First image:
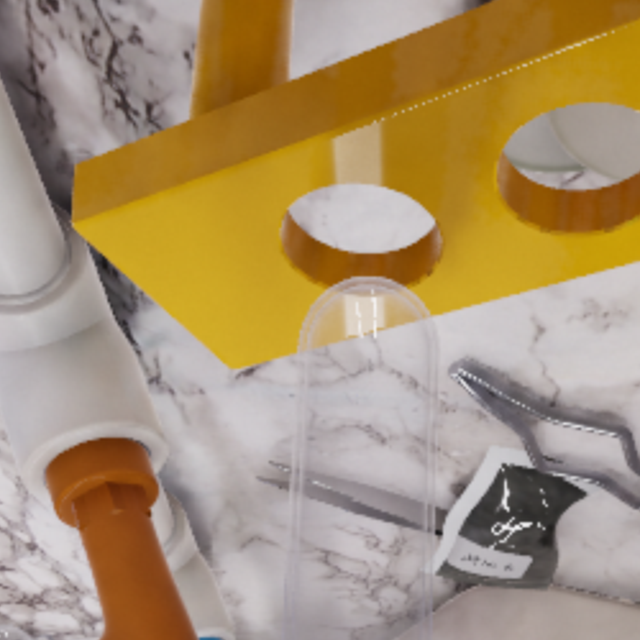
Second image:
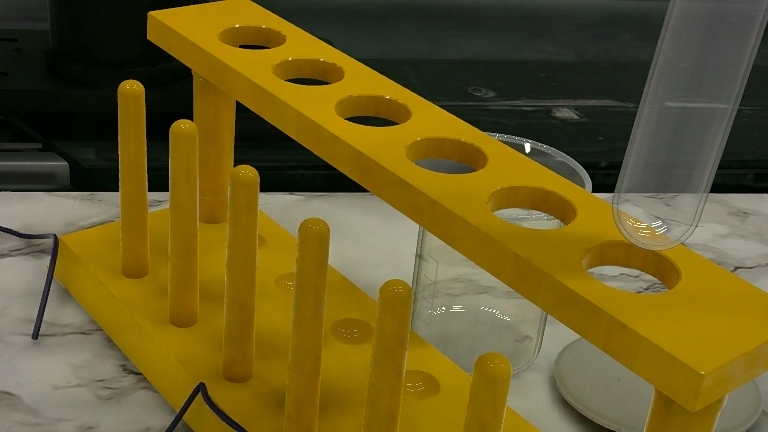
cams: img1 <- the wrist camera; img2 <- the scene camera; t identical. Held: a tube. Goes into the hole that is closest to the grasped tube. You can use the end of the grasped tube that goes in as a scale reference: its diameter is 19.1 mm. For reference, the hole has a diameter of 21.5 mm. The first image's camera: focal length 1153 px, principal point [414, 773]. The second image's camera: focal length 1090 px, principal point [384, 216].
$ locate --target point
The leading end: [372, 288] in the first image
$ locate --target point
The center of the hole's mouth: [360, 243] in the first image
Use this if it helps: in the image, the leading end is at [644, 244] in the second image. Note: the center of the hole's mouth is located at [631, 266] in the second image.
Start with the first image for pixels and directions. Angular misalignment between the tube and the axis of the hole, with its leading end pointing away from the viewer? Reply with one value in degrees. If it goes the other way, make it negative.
-4
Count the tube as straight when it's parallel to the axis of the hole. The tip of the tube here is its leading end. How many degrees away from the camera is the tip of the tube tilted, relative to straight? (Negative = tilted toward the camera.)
-4°
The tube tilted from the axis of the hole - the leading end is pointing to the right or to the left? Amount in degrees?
0°
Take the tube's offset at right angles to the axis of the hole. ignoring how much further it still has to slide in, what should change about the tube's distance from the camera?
make it closer
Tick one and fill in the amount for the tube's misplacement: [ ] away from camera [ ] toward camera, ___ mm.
Away from camera, 2.9 mm
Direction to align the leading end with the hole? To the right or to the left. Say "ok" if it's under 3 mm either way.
ok
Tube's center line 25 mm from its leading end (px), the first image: [364, 458]
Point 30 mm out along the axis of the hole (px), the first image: [351, 442]
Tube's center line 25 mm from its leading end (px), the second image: [675, 145]
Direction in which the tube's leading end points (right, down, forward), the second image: [-0.16, 0.87, 0.47]
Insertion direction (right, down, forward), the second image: [-0.09, 0.87, 0.49]
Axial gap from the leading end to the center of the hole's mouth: 4.7 mm
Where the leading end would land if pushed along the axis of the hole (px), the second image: [640, 261]
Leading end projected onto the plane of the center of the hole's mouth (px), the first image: [373, 258]
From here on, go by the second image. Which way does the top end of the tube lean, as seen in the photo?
Right
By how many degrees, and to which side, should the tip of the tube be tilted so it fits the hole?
3° to the right
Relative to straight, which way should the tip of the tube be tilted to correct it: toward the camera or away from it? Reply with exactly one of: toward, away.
away
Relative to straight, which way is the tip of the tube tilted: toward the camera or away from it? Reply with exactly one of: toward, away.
toward
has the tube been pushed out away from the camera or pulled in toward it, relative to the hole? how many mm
pushed out away from the camera, 3.0 mm
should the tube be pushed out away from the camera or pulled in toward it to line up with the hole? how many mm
pulled in toward the camera, 3.0 mm
